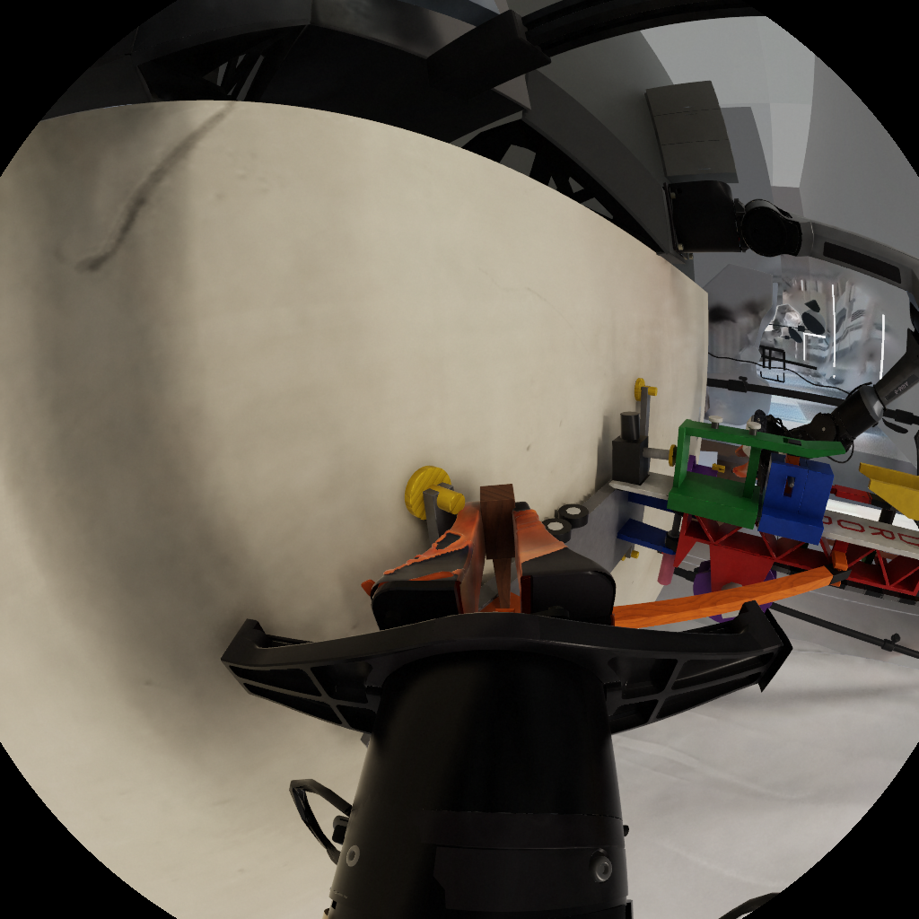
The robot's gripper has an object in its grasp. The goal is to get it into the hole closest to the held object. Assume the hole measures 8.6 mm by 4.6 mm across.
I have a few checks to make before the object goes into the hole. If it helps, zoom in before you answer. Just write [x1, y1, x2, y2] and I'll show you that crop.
[440, 540, 540, 640]
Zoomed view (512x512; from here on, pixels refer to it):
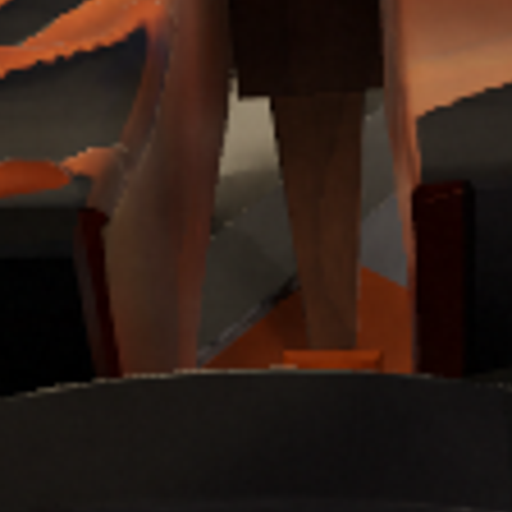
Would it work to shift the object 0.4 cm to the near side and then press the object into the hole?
No. Tilt the object's back end 6.8 degrees to the far side, pivoting on its leading end. Twist it 3.2 degrees clockwise, as seen from its back end. Then make that move, and slide it straight in.
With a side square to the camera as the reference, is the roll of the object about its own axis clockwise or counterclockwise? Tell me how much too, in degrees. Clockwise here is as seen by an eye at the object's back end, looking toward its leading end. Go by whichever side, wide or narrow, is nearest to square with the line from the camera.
Hard to tell from this view: probably between 10.0 degrees clockwise and 19.0 degrees counterclockwise. I'd look again from closer, or from another side.
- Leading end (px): (332, 336)
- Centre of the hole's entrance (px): (333, 371)
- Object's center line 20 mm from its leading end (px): (324, 204)
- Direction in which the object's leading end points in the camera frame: [0.12, 0.88, 0.45]
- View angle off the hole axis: 45.7 degrees
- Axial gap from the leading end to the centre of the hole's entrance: 0.1 cm
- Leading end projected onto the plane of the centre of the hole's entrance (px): (332, 344)
